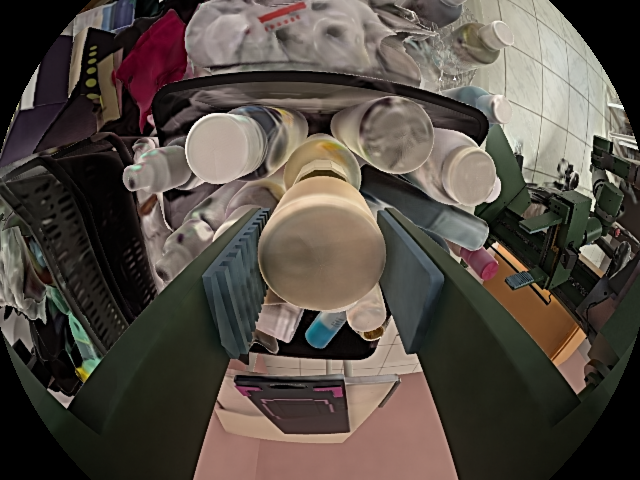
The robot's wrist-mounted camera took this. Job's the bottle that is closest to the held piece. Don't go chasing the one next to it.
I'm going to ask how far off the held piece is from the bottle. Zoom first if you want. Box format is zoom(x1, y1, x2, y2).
zoom(220, 130, 380, 290)
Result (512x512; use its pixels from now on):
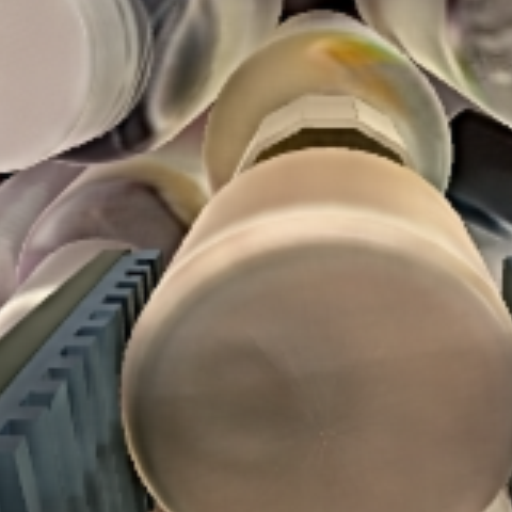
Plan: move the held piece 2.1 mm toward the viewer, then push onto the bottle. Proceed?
Not yet. Swing the held piece's rear end 2° away from the viewer, pivoting on its leading end. Then make that move, and guide it straight on.
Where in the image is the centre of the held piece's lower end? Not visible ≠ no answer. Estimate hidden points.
[328, 298]
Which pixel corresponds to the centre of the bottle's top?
[328, 219]
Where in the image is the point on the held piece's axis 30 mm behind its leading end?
[331, 417]
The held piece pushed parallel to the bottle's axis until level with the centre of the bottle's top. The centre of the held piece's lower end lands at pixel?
[327, 231]
